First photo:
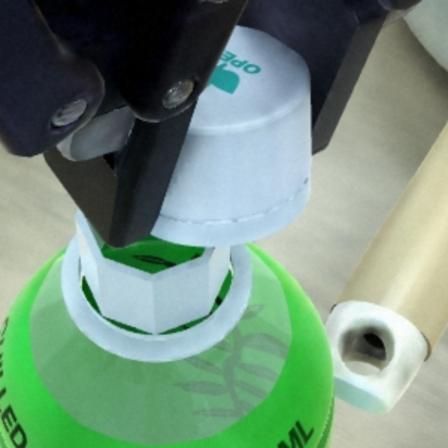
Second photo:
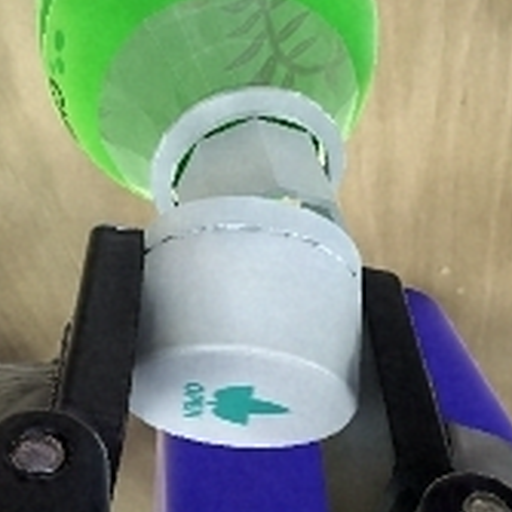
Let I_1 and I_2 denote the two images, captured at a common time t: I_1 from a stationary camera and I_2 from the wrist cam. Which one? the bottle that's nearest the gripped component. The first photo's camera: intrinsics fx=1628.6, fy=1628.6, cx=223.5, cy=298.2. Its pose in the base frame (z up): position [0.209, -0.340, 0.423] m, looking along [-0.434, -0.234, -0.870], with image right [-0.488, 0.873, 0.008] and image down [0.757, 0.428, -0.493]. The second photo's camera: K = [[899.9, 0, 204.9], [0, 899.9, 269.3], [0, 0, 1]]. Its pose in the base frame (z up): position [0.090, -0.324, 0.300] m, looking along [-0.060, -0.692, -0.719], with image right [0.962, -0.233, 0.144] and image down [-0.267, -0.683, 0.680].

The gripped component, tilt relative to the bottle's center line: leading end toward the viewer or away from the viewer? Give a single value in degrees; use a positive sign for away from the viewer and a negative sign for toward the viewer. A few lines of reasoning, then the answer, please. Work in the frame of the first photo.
If it were straight, the gripped component would be seen about 33° from end-on
It's seen about 54° from end-on
Its back end leans 54 - 33 = 21° away from the viewer, so its leading end points toward the viewer
Answer: -21
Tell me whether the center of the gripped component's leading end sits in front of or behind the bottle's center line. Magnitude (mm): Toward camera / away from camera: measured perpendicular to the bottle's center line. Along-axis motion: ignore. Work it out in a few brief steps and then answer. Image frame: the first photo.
The first photo: leading end at (213, 188), bottle at (153, 214)
The second photo: leading end at (248, 261), bottle at (271, 252)
Let g be the gap along the axis, d the offset away from the first photo's camera, and s the offset to the right in the first photo
s ≈ 9.5 mm
In the first photo it looks 3.5 mm out along the axis: 0.54 g + 0.84 d - 0.03 s = 3.5
In the second photo it looks -3.3 mm across the axis (right is positive): -0.87 d - 0.5 s = -3.3
Solving: g = 9.6 mm, d = -1.7 mm
Answer: 1.7 mm in front
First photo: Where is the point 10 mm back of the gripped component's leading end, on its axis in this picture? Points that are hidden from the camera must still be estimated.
(211, 134)
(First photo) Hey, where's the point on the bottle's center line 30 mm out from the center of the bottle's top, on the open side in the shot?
(147, 102)
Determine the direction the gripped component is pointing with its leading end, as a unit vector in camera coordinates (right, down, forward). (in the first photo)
[0.03, 0.77, 0.64]
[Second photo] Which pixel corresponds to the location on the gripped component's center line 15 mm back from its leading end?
(239, 362)
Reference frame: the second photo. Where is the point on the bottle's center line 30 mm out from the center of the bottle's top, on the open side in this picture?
(318, 414)
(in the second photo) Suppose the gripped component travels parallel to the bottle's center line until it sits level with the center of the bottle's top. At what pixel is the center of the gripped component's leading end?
(236, 215)
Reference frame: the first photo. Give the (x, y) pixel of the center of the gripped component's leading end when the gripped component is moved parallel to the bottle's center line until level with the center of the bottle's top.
(213, 222)
